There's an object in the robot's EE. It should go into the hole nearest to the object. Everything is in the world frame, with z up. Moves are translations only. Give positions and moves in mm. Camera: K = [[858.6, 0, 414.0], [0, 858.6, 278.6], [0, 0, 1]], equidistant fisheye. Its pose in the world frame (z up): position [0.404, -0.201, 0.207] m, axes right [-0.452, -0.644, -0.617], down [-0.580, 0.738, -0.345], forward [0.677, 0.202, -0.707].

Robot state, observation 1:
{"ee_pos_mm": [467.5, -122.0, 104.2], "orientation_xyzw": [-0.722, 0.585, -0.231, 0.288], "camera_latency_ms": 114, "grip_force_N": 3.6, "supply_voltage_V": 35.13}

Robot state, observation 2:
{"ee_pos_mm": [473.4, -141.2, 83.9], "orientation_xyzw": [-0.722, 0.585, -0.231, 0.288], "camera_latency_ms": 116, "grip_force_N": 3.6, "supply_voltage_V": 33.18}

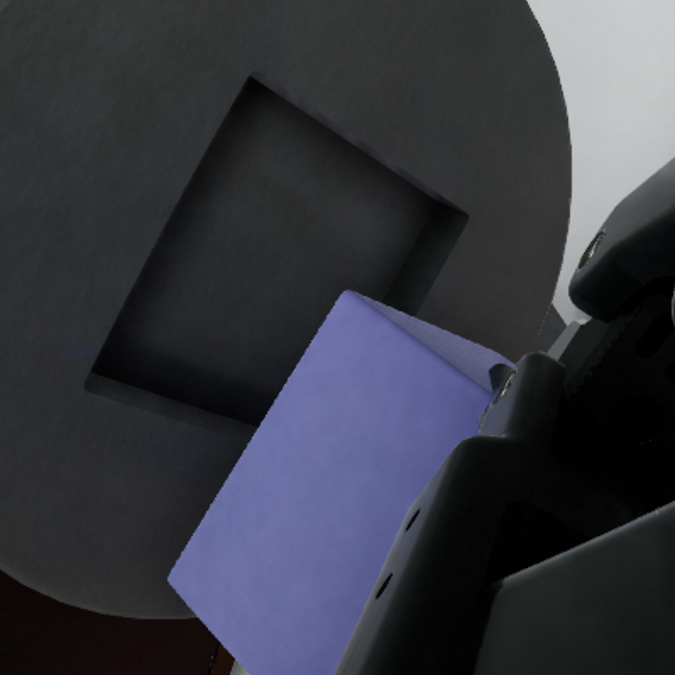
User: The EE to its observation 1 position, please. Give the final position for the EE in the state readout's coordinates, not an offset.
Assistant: [467.5, -122.0, 104.2]

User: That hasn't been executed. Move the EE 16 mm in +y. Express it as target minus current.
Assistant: [0.0, 16.0, 0.0]

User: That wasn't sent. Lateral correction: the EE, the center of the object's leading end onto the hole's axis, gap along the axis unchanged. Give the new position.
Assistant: [479.7, -162.2, 101.2]
